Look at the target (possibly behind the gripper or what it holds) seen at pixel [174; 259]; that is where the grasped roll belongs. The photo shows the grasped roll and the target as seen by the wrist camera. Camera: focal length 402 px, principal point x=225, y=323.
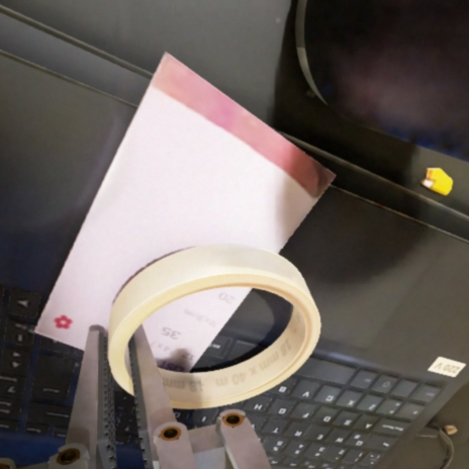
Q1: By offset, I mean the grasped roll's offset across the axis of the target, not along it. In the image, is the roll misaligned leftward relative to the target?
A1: No

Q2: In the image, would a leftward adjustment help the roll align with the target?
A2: Yes

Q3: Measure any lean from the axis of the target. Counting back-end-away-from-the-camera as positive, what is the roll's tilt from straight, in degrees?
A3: 12 degrees

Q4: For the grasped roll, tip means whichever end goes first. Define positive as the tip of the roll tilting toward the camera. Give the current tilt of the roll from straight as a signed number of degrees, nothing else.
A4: 12

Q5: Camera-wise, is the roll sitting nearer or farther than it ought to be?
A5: farther
